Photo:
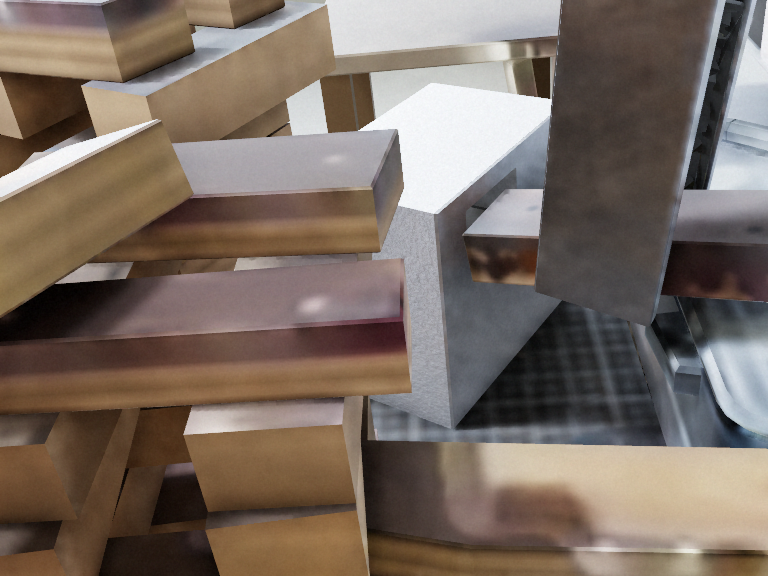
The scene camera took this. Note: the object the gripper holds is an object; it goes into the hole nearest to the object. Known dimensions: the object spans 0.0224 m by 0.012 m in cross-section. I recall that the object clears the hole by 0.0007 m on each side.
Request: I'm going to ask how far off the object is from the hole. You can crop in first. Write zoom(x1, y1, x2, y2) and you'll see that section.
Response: zoom(318, 0, 768, 450)
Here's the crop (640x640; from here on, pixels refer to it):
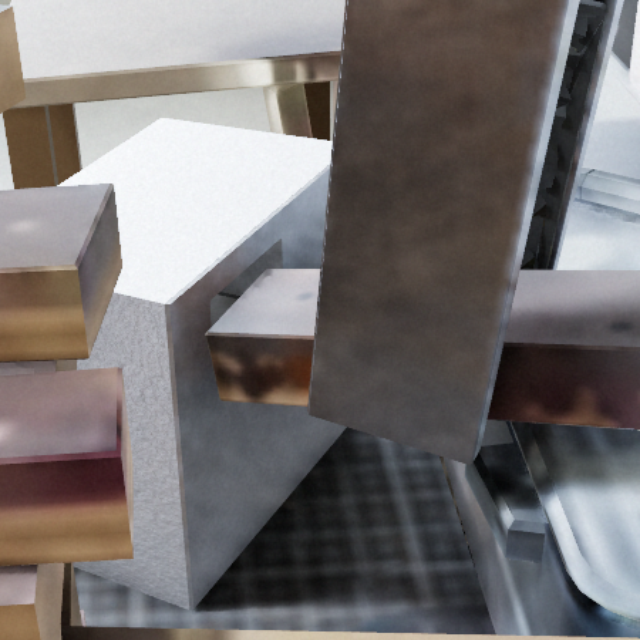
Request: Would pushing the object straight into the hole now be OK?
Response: Not yet. Tilt the object's tail end 10° toward the bottom of the picture, pivoting on its leading end. Shift the object 0.47 cm toward the top of the picture and 0.59 cm further from the camera. Then push it straight in.
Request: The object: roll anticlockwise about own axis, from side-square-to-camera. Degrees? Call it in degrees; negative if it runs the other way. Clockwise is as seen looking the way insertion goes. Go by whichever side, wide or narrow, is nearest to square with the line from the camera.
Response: 29
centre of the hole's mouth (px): (248, 304)
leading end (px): (242, 333)
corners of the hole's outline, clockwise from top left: (209, 300), (282, 237), (283, 307), (214, 374)
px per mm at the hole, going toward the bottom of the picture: 6.2
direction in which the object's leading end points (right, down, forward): [-0.83, -0.07, 0.55]
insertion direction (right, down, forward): [-0.82, -0.24, 0.52]
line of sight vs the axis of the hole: 64°
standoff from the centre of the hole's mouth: 0.30 cm
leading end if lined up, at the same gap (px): (265, 308)
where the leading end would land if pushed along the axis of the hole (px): (226, 329)
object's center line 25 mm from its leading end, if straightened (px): (392, 368)
